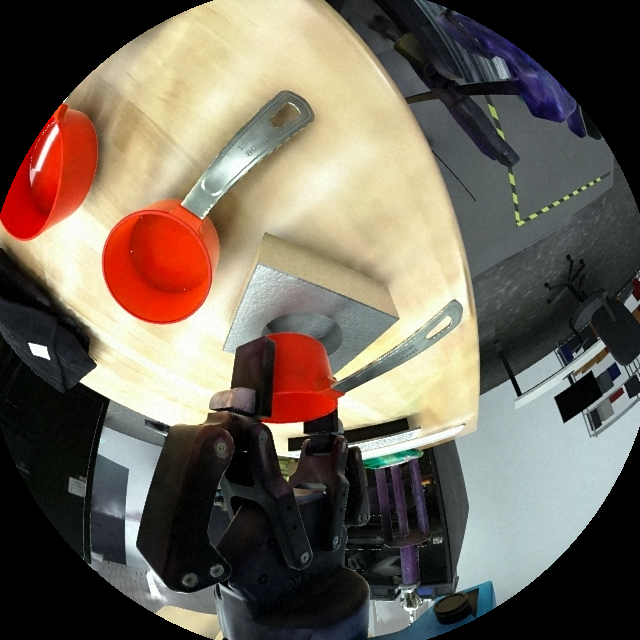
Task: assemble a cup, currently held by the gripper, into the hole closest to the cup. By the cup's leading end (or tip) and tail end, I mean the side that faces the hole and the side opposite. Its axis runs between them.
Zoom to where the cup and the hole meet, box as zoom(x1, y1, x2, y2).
zoom(150, 260, 350, 460)
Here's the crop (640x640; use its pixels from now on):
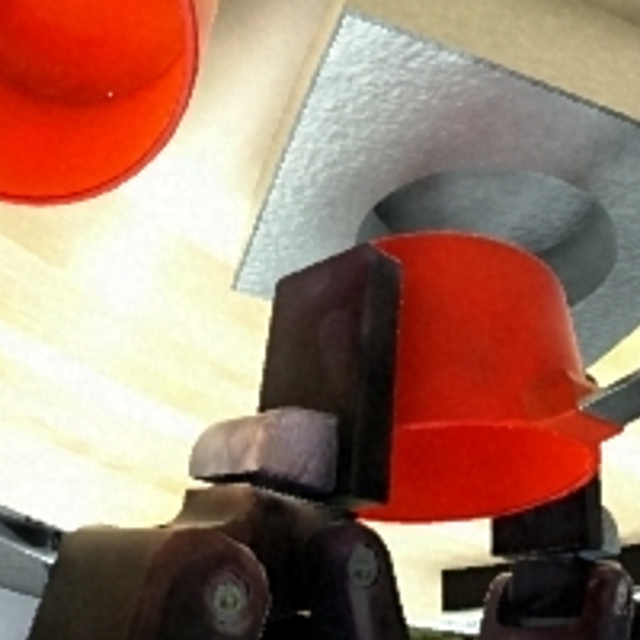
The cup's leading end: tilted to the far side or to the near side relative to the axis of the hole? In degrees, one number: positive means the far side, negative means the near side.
-1
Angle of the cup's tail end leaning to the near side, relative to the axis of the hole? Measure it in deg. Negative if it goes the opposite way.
-1
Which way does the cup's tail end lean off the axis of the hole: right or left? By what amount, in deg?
5° right
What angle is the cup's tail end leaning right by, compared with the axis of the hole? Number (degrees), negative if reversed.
5
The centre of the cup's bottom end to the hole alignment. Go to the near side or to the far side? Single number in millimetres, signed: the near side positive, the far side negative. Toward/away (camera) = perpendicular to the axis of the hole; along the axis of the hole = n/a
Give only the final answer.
-0.9
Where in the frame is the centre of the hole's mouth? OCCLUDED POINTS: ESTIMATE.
[487, 257]
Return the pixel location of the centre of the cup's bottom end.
[429, 306]
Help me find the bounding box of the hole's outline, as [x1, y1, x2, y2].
[354, 167, 618, 325]
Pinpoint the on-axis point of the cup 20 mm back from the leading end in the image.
[437, 402]
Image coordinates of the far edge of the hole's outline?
[483, 326]
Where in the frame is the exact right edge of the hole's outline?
[617, 257]
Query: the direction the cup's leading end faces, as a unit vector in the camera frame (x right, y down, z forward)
[-0.15, -0.76, 0.64]
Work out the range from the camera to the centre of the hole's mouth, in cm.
14.9 cm
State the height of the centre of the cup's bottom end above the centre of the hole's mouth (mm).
12.3
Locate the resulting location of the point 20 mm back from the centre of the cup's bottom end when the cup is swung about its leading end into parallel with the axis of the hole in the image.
[428, 402]
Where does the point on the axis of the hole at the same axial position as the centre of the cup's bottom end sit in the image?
[488, 309]
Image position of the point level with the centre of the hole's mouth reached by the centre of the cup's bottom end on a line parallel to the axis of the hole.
[431, 254]
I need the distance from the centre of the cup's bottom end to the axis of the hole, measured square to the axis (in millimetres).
11.2
